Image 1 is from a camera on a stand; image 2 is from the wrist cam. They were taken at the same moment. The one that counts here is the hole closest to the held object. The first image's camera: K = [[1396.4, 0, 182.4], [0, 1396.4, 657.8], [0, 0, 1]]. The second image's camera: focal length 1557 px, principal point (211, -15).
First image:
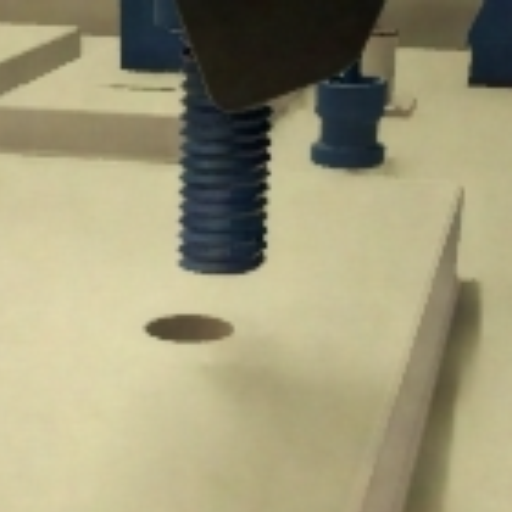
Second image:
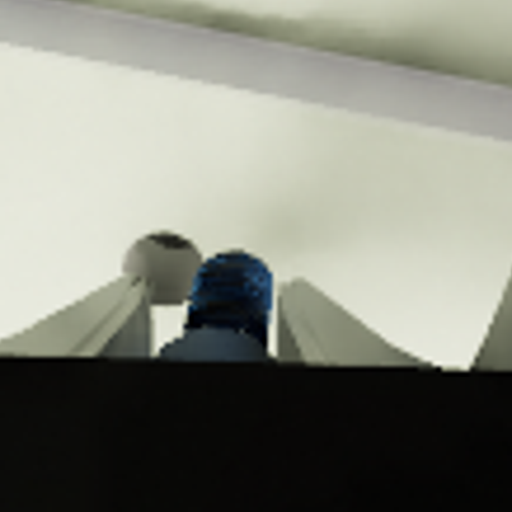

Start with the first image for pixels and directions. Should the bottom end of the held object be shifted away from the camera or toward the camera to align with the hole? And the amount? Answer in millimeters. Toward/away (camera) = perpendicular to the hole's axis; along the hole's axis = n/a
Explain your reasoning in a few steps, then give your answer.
The first image: leading end at (221, 264), hole at (189, 327)
The second image: leading end at (234, 283), hole at (164, 270)
Let g be the gap along the axis, d the offset away from the first image's camera, and s the offset to the right in the first image
s ≈ 3.0 mm
In the first image it looks 5.7 mm out along the axis: 0.95 g + 0.31 d = 5.7
In the second image it looks 7.4 mm across the axis (right is positive): -0.97 d - 0.26 s = 7.4
Solving: g = 8.8 mm, d = -8.4 mm
Final answer: Away, 8.4 mm
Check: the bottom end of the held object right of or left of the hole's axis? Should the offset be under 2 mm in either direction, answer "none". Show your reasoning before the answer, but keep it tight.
Leading end at (221, 264), hole at (189, 327)
Gap along the axis ≈ 8.7 mm
Pushed straight in, it lands at (219, 355)
Its miss has a component of 30.5 px right
Scale that way ≈ 10.13 px/mm
Offset = 30.5 / 10.13 = 3.0 mm
Final answer: Right
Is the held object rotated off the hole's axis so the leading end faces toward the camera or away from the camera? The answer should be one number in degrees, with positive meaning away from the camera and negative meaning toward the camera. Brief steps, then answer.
Leading end at (221, 264)
10 mm back along its center line: (225, 151)
If it were straight, that would be at (223, 152)
The difference has a component of 0.4 px away from the camera
At about 2.33 px/mm, that's 0.4 / 2.33 = 0.2 mm
Its back end leans asin(0.2 / 10) = 1° that way, so its leading end points toward the camera
Final answer: -1
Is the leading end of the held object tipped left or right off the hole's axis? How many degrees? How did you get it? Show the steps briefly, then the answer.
Leading end at (221, 264)
10 mm back along its center line: (225, 151)
If it were straight, that would be at (223, 152)
The difference has a component of 1.4 px right
At about 11.21 px/mm, that's 1.4 / 11.21 = 0.1 mm
Its back end leans asin(0.1 / 10) = 1° that way, so its leading end points left
Final answer: Left, 1°
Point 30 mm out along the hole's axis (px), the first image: (192, 2)
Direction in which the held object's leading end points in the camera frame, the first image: [-0.02, 0.86, 0.50]
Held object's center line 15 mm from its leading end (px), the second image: (221, 359)
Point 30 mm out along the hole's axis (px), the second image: (128, 426)
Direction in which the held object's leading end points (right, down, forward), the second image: [0.10, -0.29, 0.95]
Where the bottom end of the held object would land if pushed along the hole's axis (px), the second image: (239, 244)
